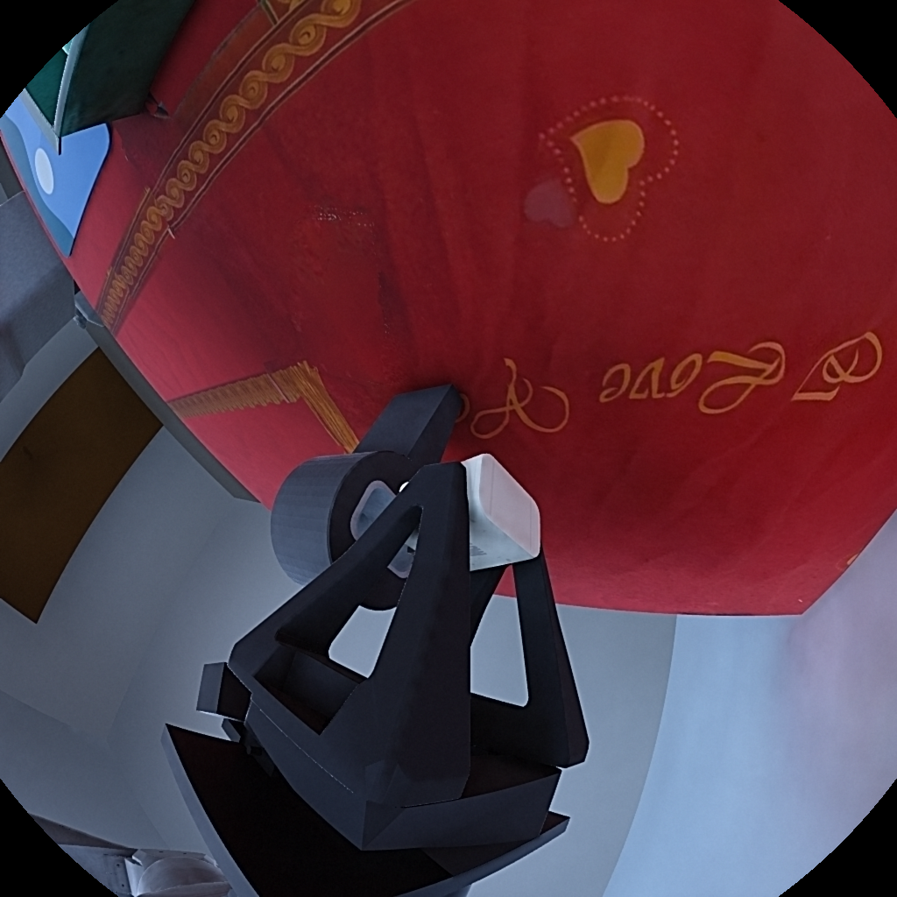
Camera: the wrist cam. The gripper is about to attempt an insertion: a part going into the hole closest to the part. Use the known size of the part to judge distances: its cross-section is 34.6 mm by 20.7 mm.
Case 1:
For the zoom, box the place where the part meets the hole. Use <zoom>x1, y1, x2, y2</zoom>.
<zoom>260, 390, 590, 720</zoom>
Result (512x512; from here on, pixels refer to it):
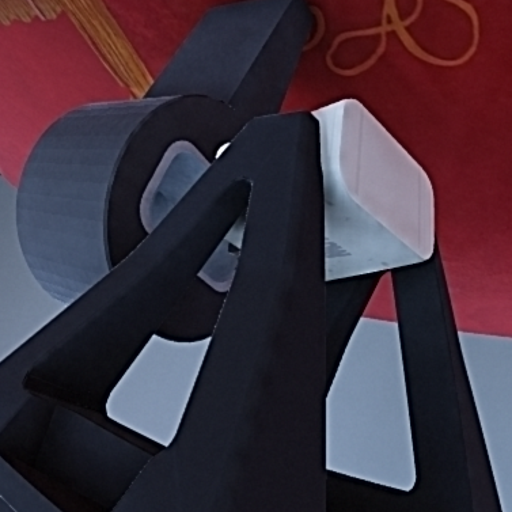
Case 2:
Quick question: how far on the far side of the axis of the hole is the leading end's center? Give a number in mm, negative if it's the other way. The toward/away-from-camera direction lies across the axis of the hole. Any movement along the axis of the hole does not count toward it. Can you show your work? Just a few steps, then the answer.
Leading end at (212, 231), hole at (204, 219)
Gap along the axis ≈ 10.8 mm
Pushed straight in, it lands at (178, 227)
Its miss has a component of 24.8 px to the near side
Scale that way ≈ 2.85 px/mm
Offset = 24.8 / 2.85 = 8.7 mm
=> -8.7
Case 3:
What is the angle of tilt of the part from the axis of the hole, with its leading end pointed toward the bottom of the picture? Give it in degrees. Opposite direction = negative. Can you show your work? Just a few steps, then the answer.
Leading end at (212, 231)
30 mm back along its center line: (322, 202)
If it were straight, that would be at (328, 241)
The difference has a component of 38.5 px toward the top of the picture
At about 5.1 px/mm, that's 38.5 / 5.1 = 7.5 mm
Its tail end leans asin(7.5 / 30) = 14° that way, so its leading end points toward the bottom of the picture
=> 14
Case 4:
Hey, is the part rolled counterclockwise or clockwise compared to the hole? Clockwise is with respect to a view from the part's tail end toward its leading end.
counterclockwise
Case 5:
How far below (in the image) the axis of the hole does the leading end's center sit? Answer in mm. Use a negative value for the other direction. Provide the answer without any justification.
2.4
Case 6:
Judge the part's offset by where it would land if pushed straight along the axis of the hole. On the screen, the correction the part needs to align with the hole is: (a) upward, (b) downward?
(a) upward
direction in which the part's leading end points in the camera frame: [-0.79, 0.32, 0.52]
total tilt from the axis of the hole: 15°
